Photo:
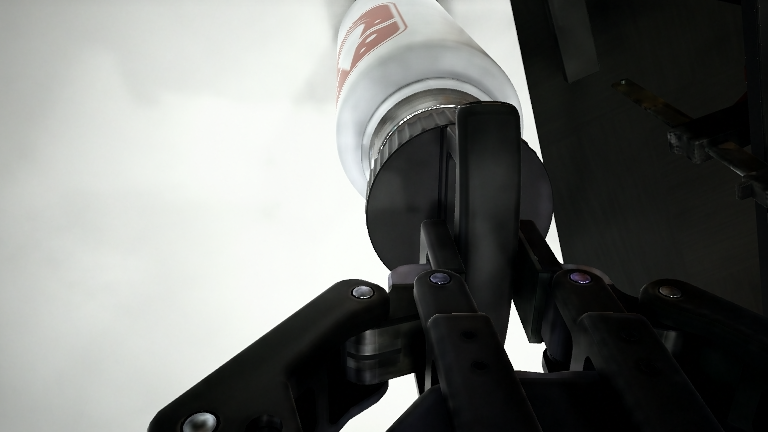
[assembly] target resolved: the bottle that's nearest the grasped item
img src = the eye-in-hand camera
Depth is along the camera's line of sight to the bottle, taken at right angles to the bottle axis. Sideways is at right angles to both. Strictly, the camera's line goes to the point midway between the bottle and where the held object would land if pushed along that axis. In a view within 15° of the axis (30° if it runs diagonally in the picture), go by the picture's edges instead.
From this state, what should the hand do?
Swing the grasped item's rear end 7° further from the camera, pivoting on its leading end. Move the grasped item 3.6 mm nearer to the camera. Then guide it straight on.
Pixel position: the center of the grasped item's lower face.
[451, 193]
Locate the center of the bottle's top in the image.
[442, 169]
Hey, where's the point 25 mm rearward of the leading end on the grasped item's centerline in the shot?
[461, 218]
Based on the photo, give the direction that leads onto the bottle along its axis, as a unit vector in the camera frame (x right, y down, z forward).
[-0.07, -0.50, 0.86]
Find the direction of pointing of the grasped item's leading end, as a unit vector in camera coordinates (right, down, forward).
[-0.03, -0.40, 0.92]
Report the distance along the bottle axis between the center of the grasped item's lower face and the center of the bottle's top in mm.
15.3 mm
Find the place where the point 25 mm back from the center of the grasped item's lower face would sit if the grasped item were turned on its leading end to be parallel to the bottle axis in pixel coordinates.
[463, 225]
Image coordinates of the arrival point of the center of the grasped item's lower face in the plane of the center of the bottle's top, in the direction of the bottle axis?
[444, 176]
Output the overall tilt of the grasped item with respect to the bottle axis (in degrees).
7
